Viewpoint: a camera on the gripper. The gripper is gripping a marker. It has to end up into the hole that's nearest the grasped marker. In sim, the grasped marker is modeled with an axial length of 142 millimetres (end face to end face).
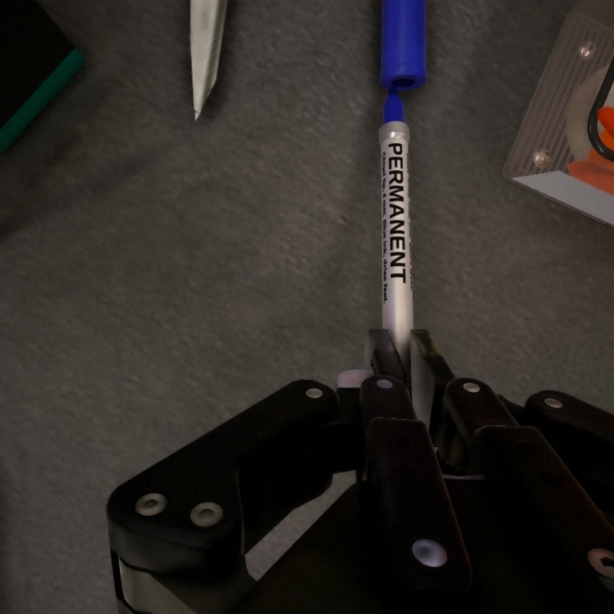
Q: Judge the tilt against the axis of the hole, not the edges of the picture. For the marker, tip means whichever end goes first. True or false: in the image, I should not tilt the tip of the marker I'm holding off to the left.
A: True

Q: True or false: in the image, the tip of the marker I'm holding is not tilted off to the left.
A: False

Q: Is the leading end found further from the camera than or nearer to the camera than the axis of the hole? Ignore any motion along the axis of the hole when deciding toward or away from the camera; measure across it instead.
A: Nearer

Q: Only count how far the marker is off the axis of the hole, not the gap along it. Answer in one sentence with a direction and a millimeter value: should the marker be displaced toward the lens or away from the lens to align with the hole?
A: It should be displaced 4.0 mm away from the lens.

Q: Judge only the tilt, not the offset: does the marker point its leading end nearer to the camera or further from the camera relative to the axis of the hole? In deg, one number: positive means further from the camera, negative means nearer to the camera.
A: 24

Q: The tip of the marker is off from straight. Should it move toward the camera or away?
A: toward
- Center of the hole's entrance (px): (403, 83)
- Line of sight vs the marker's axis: 47°
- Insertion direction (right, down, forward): [-0.01, -1.00, -0.10]
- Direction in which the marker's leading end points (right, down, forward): [0.04, -0.95, 0.32]
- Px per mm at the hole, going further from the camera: 0.8
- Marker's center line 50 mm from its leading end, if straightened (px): (391, 207)
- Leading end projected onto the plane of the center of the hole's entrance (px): (392, 80)
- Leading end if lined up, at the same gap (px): (403, 88)
